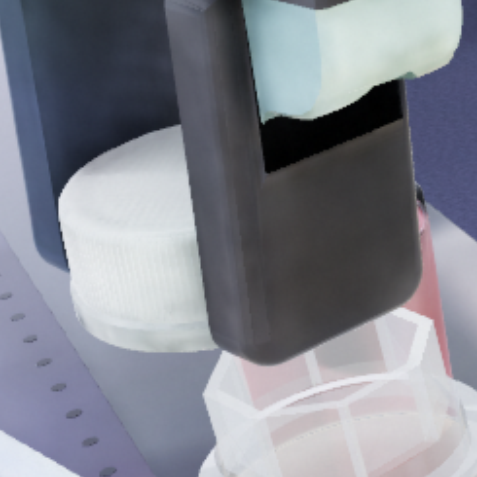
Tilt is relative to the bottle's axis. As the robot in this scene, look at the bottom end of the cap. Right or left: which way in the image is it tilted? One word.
left

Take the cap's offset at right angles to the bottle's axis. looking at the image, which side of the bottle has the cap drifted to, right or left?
left

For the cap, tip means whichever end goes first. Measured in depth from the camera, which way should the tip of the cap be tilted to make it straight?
Toward the camera

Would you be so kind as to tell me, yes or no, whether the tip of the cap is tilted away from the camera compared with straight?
Yes

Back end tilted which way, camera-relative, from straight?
Toward the camera.

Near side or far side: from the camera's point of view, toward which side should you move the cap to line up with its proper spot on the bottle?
Near side

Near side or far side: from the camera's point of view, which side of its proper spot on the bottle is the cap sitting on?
Far side
